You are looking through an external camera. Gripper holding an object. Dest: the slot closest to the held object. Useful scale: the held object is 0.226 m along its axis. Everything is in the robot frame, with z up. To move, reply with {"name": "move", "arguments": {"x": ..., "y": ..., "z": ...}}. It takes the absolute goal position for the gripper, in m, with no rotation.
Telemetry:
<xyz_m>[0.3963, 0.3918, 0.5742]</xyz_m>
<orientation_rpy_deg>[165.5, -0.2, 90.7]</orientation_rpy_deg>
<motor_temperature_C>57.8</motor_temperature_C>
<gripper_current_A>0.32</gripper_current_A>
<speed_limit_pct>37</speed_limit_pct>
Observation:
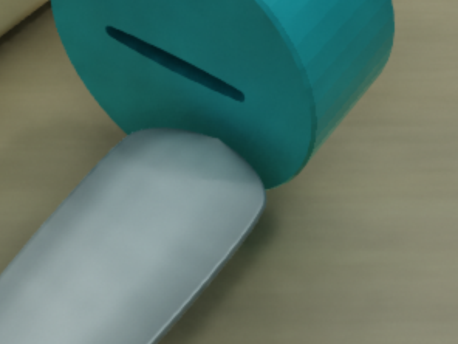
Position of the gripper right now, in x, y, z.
[0.3963, 0.3918, 0.5742]
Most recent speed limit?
37%
